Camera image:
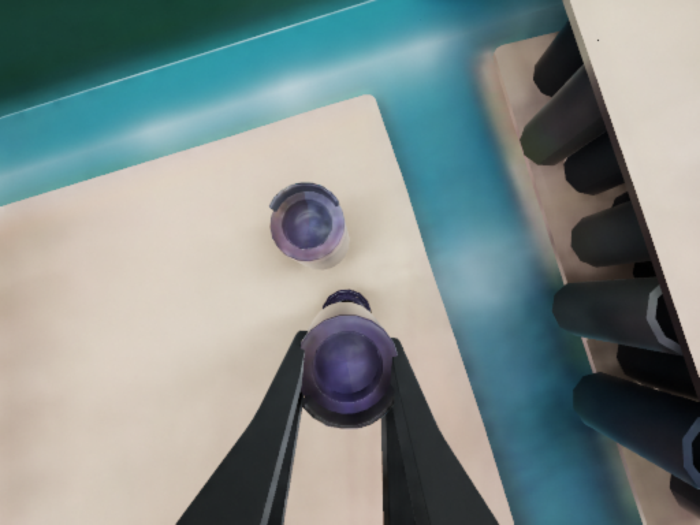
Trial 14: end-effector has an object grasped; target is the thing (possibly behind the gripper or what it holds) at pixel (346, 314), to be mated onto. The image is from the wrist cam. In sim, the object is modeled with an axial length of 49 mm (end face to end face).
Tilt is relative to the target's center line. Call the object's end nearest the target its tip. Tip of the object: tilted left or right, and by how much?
Left by 5°
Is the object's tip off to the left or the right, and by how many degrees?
The left, 5°
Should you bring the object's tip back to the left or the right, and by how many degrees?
The right, 5°
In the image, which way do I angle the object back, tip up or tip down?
Tip down
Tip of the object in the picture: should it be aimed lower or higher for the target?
lower
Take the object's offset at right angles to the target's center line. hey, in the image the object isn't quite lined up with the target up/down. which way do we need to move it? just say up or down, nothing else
up
